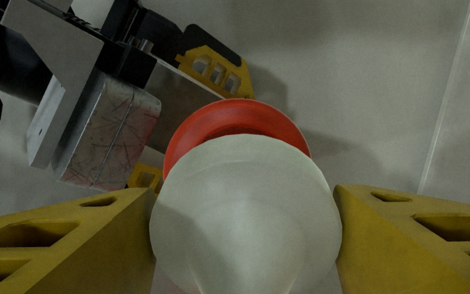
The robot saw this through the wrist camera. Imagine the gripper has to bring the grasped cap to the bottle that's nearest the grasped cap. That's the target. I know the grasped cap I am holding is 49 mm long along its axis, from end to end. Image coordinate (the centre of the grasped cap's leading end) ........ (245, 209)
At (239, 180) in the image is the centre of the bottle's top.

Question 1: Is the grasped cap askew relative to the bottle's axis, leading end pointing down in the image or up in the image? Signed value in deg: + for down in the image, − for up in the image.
-20
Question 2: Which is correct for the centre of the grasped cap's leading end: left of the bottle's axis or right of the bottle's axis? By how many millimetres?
Right, 0.4 mm
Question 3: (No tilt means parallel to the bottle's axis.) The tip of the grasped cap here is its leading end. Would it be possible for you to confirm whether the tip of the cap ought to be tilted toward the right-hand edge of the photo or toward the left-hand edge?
It ought to be tilted toward the left-hand edge.
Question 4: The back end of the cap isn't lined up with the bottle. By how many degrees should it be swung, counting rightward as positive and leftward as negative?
+3°
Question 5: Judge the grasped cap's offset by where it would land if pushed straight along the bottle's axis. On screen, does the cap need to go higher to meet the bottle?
Yes
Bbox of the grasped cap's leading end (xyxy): [161, 131, 330, 272]
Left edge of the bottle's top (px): (184, 180)
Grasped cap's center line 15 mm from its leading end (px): (244, 254)
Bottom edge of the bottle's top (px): (239, 233)
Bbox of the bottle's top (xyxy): [185, 127, 292, 232]
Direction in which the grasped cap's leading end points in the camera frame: [0.04, -0.42, 0.91]
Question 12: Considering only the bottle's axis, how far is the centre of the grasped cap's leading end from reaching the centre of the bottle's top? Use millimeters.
Hard to tell from nearly end-on: probably 21 to 32 mm. A side view would help.
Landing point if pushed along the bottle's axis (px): (240, 186)
